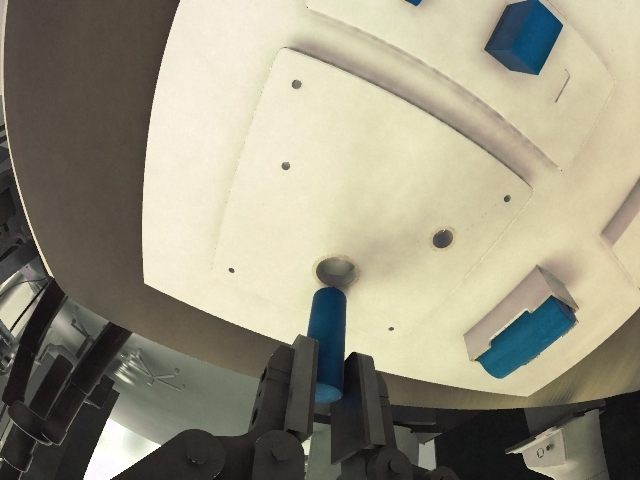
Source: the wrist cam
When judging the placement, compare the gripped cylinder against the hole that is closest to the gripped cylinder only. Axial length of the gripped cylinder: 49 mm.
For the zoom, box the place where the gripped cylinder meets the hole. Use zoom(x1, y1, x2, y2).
zoom(230, 200, 470, 440)
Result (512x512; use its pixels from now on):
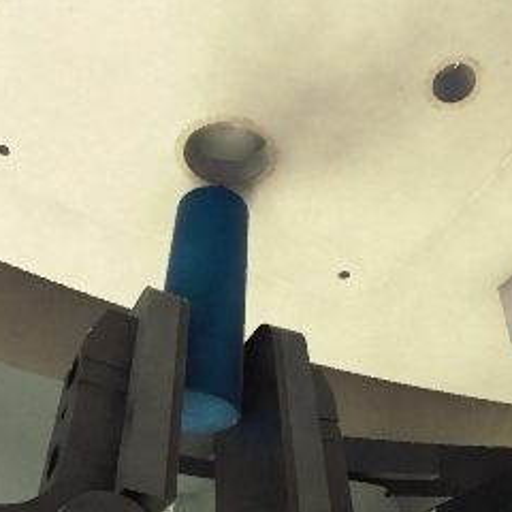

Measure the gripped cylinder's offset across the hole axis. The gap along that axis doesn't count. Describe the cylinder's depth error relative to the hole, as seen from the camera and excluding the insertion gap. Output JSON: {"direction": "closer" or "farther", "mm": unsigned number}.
{"direction": "farther", "mm": 11.6}

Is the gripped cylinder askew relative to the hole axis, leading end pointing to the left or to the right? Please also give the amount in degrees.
Left, 1°

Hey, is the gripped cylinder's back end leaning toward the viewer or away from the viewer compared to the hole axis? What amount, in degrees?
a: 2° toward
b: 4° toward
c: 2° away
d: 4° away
b

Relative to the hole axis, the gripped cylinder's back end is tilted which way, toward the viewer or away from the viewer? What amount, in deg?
Toward, 4°

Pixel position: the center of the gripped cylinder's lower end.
(213, 211)

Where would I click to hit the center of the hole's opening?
(226, 155)

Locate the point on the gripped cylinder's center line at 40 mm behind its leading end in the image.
(198, 368)

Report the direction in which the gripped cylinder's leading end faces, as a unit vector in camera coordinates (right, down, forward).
[0.09, -0.51, 0.85]

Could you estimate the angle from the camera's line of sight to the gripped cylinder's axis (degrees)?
43°

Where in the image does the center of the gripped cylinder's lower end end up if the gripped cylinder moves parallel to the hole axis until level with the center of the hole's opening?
(215, 193)
